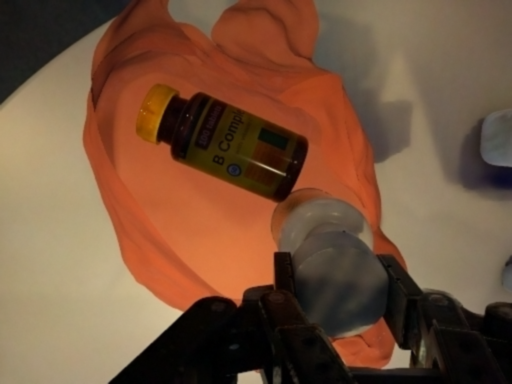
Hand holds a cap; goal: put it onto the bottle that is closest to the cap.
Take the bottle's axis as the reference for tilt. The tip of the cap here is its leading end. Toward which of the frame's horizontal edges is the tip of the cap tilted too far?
Toward the top edge
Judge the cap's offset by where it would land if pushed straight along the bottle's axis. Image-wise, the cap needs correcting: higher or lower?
Lower
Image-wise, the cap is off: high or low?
High
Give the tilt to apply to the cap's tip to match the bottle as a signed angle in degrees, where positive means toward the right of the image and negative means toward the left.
-4°
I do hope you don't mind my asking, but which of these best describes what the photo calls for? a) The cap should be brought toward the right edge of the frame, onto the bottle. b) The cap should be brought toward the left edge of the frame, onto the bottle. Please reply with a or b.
a
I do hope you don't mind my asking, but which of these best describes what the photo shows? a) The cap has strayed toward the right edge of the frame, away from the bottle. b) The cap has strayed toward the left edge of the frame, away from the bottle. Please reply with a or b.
b
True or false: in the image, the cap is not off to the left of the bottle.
False
